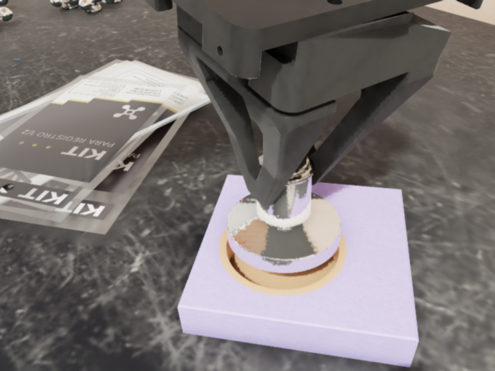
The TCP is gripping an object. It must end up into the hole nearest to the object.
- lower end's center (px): (283, 232)
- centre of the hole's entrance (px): (282, 244)
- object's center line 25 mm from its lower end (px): (283, 192)
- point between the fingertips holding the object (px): (282, 187)
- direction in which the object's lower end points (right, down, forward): [0.04, 0.82, 0.57]
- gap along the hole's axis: 7.4 mm
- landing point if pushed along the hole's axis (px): (283, 242)
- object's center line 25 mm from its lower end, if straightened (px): (283, 194)
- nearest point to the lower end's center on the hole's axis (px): (282, 234)

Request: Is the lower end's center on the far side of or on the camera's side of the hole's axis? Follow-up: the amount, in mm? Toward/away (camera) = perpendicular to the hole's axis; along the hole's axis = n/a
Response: far side, 1.5 mm

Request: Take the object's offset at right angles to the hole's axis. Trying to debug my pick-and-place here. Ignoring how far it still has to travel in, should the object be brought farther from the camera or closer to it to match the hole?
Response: Closer

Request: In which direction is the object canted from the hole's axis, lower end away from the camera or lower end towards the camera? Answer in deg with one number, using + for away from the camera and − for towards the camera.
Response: -3.1

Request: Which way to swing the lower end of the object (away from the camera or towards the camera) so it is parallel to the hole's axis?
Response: away

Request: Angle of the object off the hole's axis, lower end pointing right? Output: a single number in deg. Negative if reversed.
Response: 0.2
